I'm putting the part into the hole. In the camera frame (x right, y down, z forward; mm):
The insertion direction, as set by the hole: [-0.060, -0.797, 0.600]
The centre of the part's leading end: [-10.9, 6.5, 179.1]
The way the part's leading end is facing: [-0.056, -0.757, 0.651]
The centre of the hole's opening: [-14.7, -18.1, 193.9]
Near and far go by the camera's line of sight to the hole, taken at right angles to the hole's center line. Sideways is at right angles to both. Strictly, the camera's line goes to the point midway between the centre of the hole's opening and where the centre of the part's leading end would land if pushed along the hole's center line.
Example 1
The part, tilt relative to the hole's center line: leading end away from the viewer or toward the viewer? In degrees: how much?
away, 4 degrees
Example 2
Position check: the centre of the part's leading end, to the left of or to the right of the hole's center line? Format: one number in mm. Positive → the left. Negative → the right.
-2.1
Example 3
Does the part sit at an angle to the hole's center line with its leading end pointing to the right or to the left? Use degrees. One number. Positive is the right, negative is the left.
0
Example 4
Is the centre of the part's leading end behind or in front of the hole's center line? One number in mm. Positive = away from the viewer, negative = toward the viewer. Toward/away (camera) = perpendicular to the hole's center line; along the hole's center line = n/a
+2.8
